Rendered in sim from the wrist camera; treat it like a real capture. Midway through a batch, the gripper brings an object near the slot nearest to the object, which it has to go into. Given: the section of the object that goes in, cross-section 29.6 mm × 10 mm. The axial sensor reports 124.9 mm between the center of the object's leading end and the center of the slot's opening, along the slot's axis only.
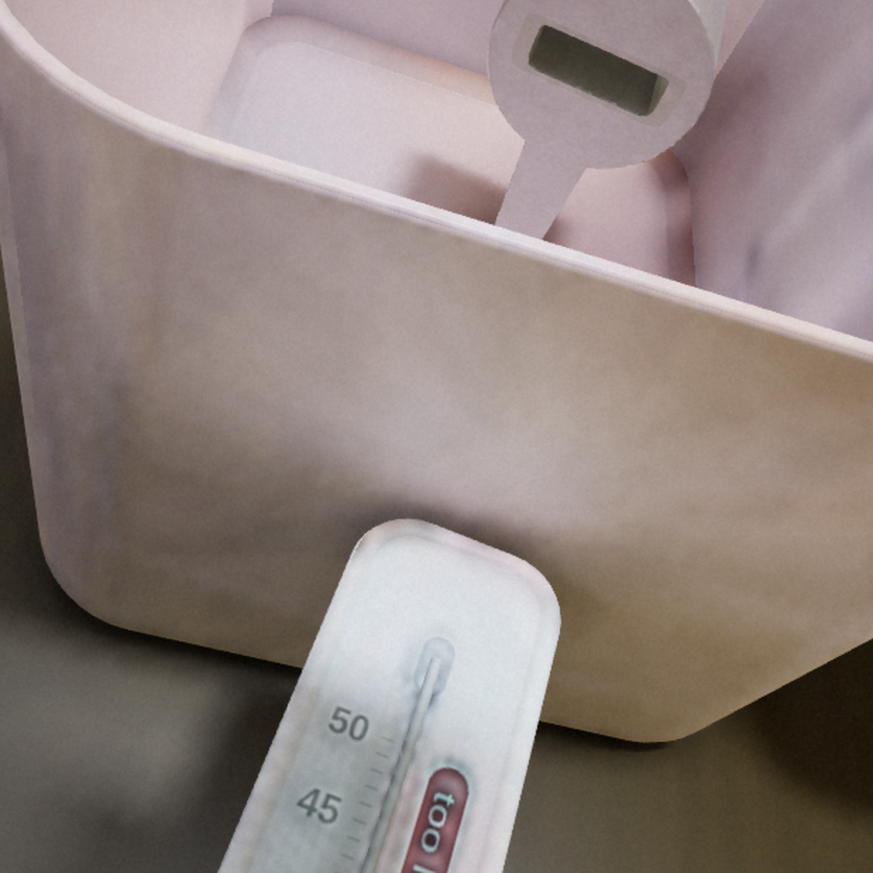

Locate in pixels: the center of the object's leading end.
[465, 553]
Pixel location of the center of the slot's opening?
[596, 72]
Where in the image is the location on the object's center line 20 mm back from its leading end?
[424, 678]
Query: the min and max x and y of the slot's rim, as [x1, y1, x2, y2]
[524, 22, 671, 120]
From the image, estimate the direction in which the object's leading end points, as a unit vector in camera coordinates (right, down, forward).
[0.29, -0.73, 0.62]
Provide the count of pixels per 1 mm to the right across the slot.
4.6
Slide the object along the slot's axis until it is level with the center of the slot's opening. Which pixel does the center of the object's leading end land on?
[609, 86]
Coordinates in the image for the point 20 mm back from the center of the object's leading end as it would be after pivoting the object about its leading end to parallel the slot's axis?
[426, 680]
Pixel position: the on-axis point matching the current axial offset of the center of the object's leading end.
[443, 536]
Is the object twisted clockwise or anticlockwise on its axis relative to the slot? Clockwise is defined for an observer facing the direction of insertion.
Anticlockwise
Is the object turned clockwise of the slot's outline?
No.
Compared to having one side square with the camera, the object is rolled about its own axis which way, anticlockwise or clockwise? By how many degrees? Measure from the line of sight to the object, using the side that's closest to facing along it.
5° clockwise
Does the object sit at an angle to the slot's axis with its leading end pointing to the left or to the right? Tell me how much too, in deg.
1° right
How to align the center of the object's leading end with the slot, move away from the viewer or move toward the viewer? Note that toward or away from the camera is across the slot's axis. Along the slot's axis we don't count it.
Toward
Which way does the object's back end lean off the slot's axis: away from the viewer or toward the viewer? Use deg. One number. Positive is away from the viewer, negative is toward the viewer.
-1
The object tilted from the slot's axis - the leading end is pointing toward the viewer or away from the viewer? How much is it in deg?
1° away
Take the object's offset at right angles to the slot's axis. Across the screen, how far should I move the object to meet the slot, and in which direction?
3.7 mm to the left
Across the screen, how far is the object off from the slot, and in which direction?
3.7 mm to the right
